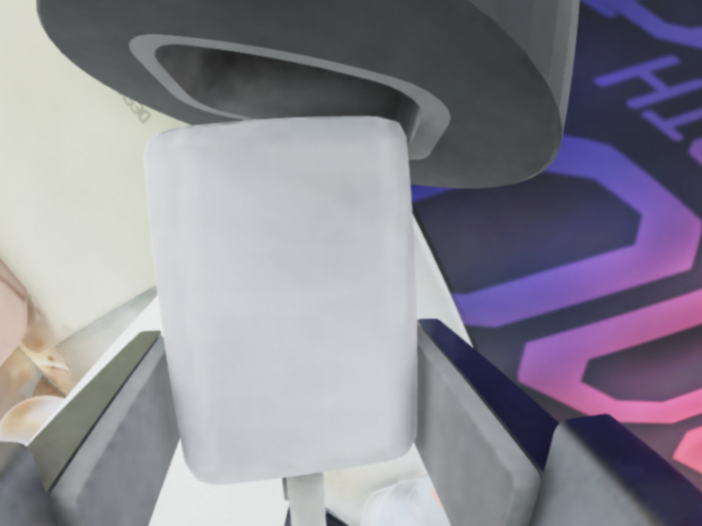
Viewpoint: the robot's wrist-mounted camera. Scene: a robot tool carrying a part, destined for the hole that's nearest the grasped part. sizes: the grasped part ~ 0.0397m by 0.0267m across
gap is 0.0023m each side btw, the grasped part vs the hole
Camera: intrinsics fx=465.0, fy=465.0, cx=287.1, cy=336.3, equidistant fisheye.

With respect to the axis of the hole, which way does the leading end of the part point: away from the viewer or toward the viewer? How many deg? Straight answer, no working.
Toward, 3°
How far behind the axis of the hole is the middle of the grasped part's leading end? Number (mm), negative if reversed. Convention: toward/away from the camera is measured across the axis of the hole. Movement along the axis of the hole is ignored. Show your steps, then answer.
Leading end at (271, 132), hole at (288, 99)
Gap along the axis ≈ 7.6 mm
Pushed straight in, it lands at (285, 91)
Its miss has a component of 6.4 px toward the viewer
Scale that way ≈ 1.99 px/mm
Offset = 6.4 / 1.99 = 3.2 mm
So: -3.2
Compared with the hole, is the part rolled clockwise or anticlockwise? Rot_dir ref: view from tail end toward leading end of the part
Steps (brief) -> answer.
Across its leading end, its midline runs from (153, 144) to (384, 129)
Matched to the hole, that would run from (161, 148) to (390, 123)
So it's rolled about 15° clockwise
So: Clockwise
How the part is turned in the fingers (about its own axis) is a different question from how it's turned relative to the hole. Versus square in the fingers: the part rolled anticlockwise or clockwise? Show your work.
Across its leading end, its midline runs from (153, 144) to (384, 129)
Square in the fingers, that would run from (156, 146) to (388, 126)
So it's rolled about 7° clockwise
So: Clockwise
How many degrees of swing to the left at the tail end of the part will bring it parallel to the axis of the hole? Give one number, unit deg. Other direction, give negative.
22
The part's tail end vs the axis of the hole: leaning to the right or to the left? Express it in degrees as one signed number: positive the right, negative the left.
22
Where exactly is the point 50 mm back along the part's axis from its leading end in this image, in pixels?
(296, 423)
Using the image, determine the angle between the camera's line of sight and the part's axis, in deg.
79°
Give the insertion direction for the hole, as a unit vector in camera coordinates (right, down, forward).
[0.29, -0.95, -0.14]
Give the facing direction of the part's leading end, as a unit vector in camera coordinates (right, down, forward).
[-0.08, -0.97, -0.24]
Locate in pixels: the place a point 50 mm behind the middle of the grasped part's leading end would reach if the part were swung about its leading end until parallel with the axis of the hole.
(188, 421)
